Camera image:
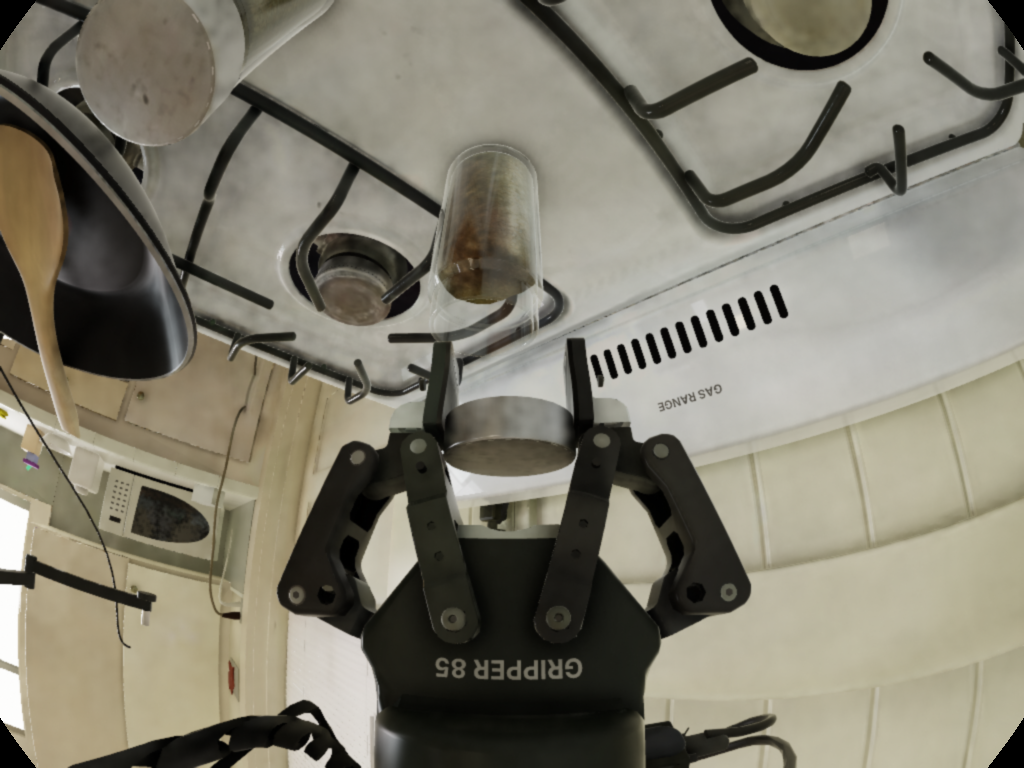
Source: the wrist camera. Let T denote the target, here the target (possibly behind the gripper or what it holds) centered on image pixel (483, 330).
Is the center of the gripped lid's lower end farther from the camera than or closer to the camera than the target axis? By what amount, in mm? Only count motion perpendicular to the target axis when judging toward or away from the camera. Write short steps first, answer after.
Leading end at (509, 422), target at (483, 330)
Gap along the axis ≈ 29.5 mm
Pushed straight on, it lands at (510, 349)
Its miss has a component of 18.8 px farther from the camera
Scale that way ≈ 1.46 px/mm
Offset = 18.8 / 1.46 = 12.9 mm
Answer: Farther, 12.9 mm
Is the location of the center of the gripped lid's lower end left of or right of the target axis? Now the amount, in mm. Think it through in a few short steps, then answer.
Leading end at (509, 422), target at (483, 330)
Gap along the axis ≈ 29.5 mm
Pushed straight on, it lands at (510, 349)
Its miss has a component of 27.1 px right
Scale that way ≈ 2.74 px/mm
Offset = 27.1 / 2.74 = 9.9 mm
Answer: Right, 9.9 mm
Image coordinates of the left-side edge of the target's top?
(428, 329)
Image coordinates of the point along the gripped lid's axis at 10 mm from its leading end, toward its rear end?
(509, 449)
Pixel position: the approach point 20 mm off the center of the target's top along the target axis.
(481, 380)
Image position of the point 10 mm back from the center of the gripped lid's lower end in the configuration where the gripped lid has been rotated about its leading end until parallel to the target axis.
(509, 450)
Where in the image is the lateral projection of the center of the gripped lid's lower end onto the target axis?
(480, 407)
